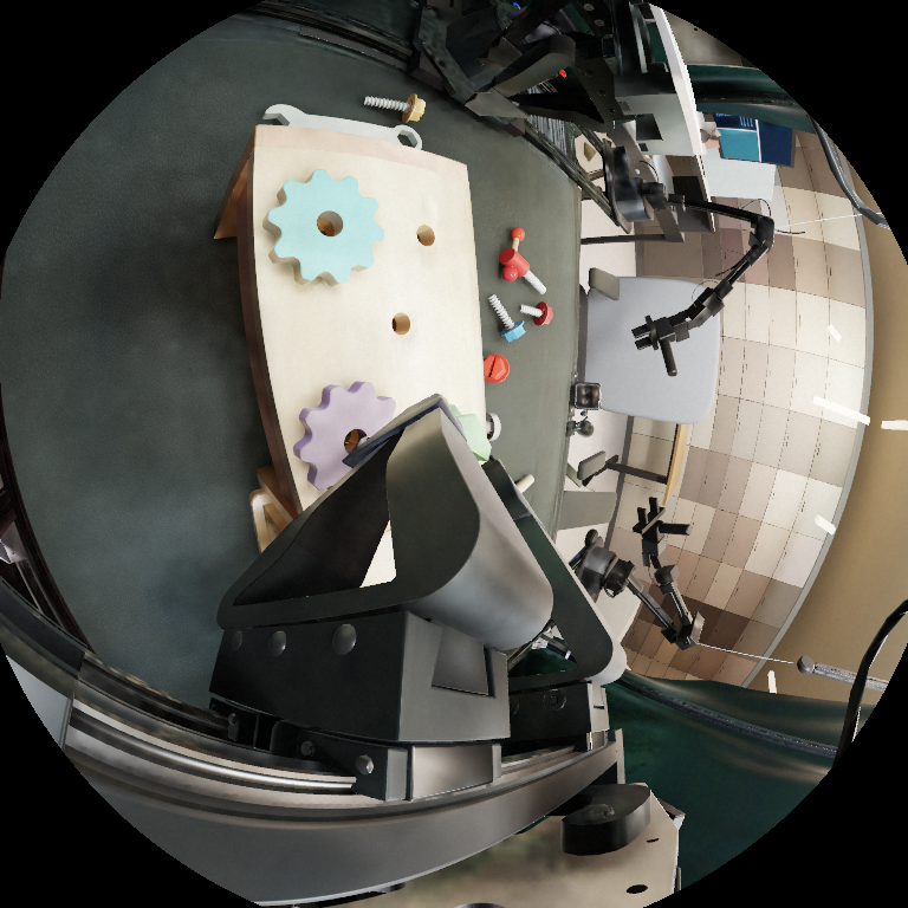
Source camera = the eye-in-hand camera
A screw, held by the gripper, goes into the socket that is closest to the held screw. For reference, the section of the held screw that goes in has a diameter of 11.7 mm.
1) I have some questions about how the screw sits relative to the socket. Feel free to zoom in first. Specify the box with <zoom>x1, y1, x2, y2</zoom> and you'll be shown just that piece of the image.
<zoom>300, 380, 420, 500</zoom>
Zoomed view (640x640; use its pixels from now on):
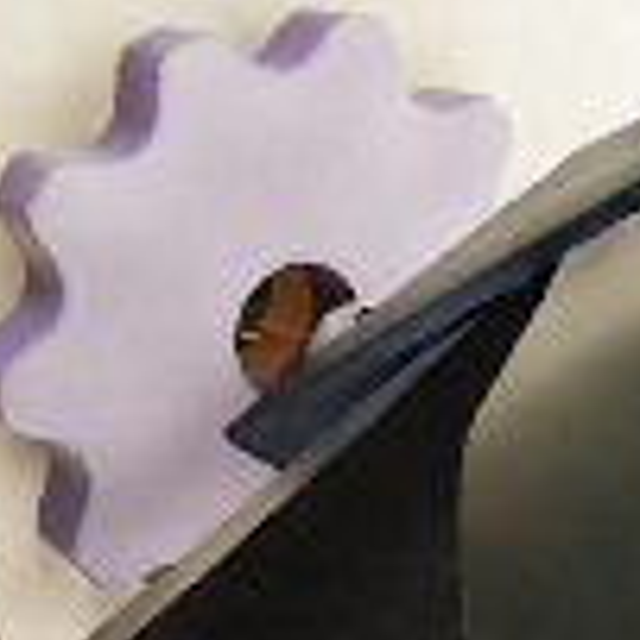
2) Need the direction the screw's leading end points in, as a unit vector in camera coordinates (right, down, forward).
[-0.72, -0.03, 0.69]
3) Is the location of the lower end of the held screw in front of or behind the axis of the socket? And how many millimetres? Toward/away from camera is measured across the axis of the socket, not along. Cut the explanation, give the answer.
5 mm behind
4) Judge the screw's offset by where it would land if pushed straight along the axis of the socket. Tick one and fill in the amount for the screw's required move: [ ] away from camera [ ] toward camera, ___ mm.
Toward camera, 5 mm
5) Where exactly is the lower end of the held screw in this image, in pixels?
[352, 366]
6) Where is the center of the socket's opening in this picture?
[300, 334]
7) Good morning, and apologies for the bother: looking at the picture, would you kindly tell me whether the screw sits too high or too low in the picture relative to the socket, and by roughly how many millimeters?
Too low, by 1 mm
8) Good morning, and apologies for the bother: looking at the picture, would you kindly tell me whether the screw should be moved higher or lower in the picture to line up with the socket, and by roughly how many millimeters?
Higher, by 1 mm
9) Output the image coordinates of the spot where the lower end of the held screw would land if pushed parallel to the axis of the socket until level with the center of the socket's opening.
[341, 362]
